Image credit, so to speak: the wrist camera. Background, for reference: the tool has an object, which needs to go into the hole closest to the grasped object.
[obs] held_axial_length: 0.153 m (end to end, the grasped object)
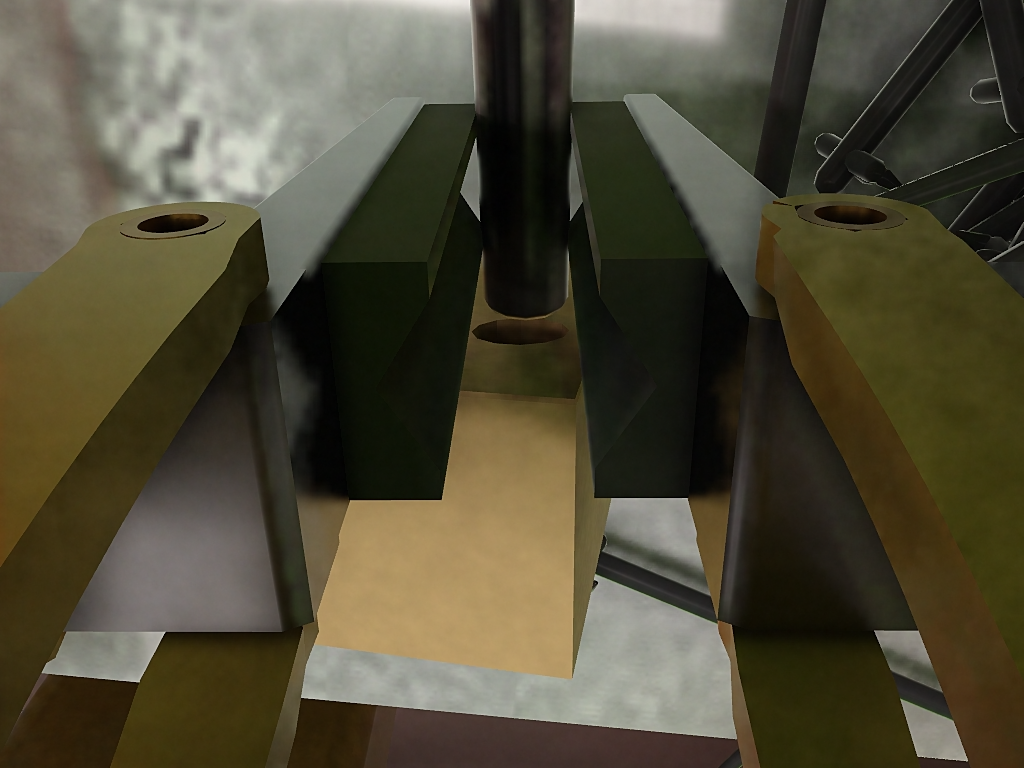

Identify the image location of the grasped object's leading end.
[525, 305]

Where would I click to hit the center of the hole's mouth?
[520, 331]

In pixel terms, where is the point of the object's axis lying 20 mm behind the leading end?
[524, 184]

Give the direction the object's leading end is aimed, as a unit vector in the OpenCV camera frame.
[0.02, 0.78, 0.62]

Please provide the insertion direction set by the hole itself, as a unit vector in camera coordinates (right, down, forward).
[0.02, 0.91, 0.40]

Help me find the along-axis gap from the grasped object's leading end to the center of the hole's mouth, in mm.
3.5

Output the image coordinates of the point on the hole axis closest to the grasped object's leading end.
[520, 309]

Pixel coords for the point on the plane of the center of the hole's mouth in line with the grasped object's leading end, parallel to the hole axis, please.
[526, 327]

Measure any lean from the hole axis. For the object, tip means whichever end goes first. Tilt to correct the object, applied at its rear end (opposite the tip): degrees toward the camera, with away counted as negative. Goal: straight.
-14.8°

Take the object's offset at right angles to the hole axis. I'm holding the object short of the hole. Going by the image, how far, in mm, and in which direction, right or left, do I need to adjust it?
0.9 mm, left

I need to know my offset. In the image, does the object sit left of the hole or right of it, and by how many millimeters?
Right of it, 0.9 mm

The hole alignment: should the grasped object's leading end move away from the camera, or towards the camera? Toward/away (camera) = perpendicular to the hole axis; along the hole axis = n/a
towards

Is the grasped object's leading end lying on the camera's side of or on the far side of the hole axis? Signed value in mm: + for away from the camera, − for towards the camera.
1.7
